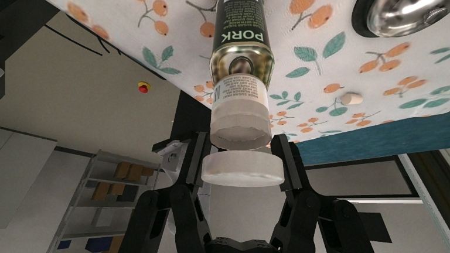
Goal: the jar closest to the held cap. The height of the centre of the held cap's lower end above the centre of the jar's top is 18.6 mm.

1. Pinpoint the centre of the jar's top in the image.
(240, 140)

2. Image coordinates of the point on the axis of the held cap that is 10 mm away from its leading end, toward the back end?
(241, 177)

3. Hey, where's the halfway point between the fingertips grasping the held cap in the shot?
(241, 139)

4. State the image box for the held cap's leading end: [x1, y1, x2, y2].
[202, 150, 282, 171]

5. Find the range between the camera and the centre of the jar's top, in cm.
12.0 cm

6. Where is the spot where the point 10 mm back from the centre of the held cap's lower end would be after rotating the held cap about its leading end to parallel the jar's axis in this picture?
(241, 177)

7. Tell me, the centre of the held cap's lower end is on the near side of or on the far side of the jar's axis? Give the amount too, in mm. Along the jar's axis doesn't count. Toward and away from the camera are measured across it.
Near side, 3.4 mm

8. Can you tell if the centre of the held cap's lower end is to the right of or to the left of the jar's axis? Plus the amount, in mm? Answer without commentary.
Right, 0.7 mm
